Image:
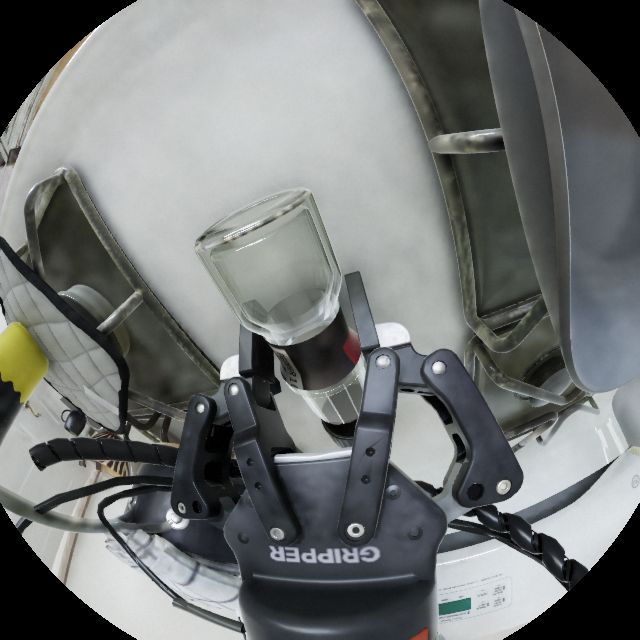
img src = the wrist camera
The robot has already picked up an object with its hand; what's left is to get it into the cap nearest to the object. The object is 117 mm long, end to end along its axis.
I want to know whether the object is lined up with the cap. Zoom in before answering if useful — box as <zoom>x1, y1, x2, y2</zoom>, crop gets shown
<zoom>60, 160, 440, 540</zoom>
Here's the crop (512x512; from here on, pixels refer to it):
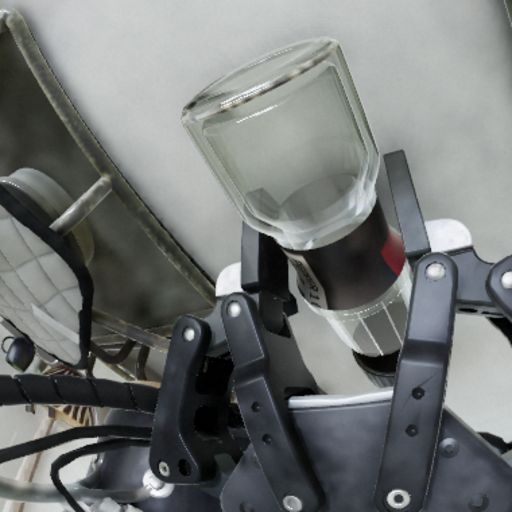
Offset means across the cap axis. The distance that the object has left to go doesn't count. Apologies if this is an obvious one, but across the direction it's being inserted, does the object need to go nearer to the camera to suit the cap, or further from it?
nearer
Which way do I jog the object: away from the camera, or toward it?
toward
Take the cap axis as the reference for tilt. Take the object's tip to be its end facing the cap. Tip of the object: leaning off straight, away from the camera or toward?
Away
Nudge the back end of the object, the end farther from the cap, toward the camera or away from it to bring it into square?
Away from it
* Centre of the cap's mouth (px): (393, 336)
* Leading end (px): (379, 320)
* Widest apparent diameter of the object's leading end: 79 px
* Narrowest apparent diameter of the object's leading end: 64 px
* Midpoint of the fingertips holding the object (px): (329, 180)
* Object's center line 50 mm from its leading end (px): (341, 246)
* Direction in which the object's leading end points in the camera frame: [0.33, 0.73, 0.60]
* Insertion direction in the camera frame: [0.34, 0.76, 0.56]
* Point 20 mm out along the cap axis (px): (382, 312)
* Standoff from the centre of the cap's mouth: 1.29 cm
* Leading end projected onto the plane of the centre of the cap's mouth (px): (387, 335)
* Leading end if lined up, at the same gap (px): (386, 321)
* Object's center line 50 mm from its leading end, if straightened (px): (340, 242)
